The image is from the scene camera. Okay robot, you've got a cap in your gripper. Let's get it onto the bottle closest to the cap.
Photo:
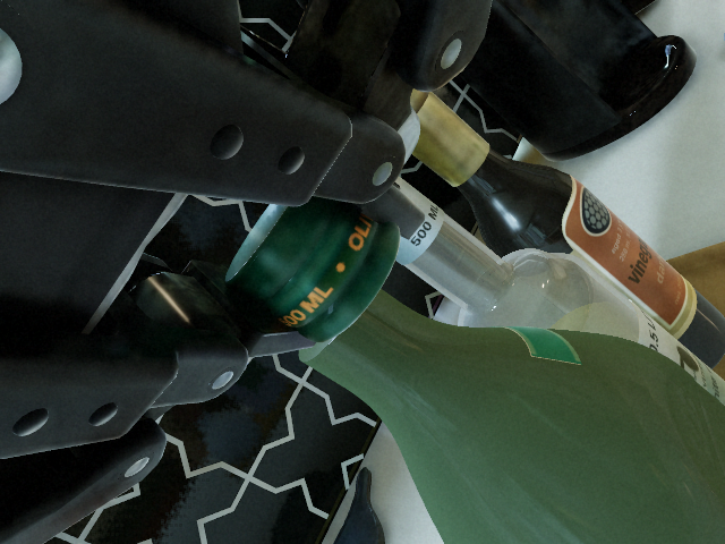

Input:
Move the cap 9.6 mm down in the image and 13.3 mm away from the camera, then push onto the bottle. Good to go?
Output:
Yes. It's already straight, so go ahead.
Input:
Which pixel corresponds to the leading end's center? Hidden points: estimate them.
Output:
[355, 283]
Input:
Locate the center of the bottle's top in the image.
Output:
[329, 315]
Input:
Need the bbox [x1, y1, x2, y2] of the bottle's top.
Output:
[298, 272, 361, 362]
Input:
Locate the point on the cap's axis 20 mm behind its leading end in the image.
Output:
[279, 229]
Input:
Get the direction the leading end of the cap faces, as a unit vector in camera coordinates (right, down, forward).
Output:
[0.77, 0.55, 0.32]
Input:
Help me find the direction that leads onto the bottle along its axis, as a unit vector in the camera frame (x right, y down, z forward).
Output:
[0.78, 0.55, 0.29]
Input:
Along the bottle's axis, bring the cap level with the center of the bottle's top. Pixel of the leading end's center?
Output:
[366, 290]
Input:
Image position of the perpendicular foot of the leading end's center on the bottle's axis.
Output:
[318, 309]
